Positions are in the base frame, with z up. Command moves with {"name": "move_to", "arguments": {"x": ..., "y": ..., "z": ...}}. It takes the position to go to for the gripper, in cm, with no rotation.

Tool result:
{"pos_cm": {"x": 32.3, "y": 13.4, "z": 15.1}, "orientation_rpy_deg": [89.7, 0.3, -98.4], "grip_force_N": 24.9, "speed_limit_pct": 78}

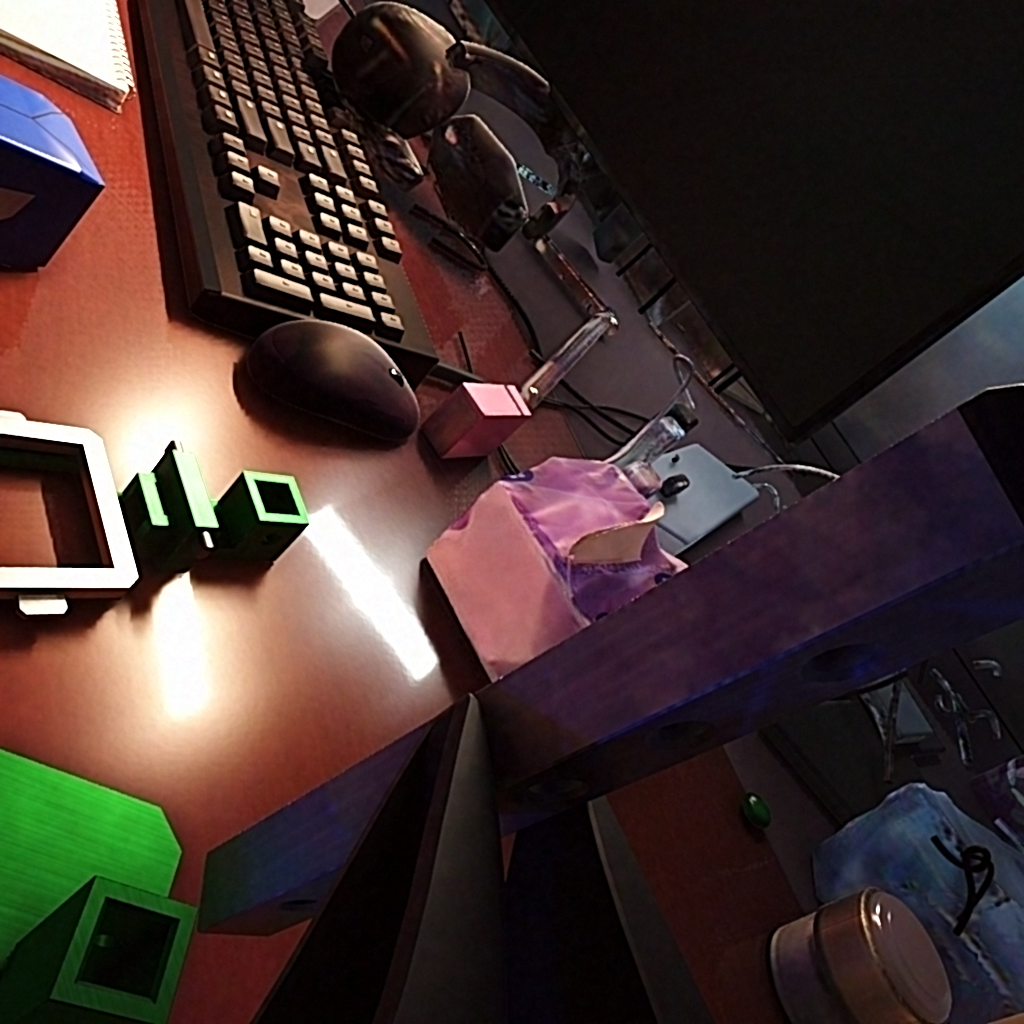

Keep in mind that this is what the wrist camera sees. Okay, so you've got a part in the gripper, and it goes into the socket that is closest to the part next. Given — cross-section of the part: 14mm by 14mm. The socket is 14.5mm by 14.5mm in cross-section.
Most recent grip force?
24.9 N

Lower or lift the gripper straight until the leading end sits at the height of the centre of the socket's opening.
{"name": "move_to", "arguments": {"x": 32.3, "y": 13.4, "z": 11.8}}
